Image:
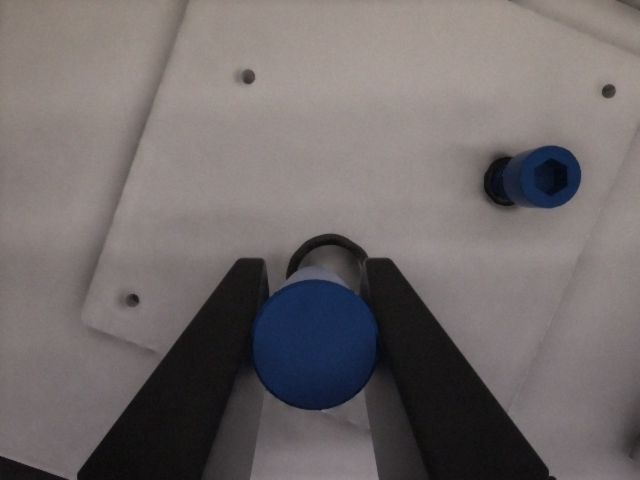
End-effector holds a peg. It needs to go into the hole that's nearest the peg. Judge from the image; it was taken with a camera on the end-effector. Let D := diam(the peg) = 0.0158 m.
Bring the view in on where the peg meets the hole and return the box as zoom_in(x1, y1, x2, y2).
zoom_in(170, 220, 420, 470)
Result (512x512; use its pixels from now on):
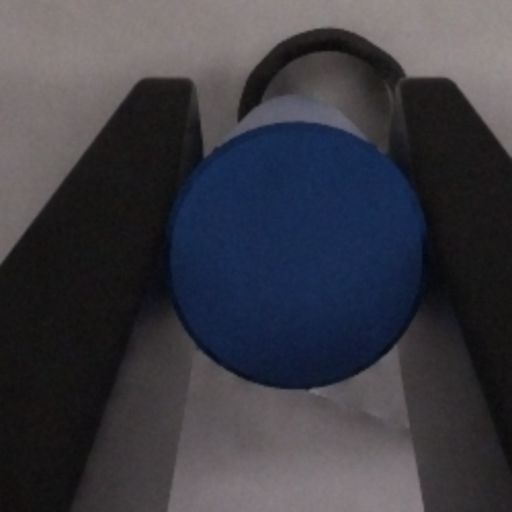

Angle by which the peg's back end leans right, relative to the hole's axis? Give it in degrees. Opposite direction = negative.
0

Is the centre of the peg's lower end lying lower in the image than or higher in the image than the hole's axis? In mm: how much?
lower, 4.2 mm

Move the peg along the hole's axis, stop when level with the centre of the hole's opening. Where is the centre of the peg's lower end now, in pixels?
[295, 154]

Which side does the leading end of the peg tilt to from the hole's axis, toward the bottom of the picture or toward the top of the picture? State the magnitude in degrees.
down, 7°

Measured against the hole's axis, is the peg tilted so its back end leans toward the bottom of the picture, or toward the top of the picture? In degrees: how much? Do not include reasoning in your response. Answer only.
up, 7°

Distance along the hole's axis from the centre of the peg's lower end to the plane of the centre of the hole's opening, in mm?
Hard to tell when looking along the axis: about 0 to 8 mm. A side view would help.

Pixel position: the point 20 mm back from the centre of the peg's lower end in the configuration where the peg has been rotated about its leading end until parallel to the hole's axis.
[295, 212]

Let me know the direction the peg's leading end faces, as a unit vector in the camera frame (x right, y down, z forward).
[-0.02, 0.03, 1.00]

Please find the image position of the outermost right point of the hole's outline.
[398, 120]

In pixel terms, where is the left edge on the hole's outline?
[258, 120]

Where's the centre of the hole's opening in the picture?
[328, 120]

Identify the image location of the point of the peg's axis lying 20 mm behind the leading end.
[295, 186]
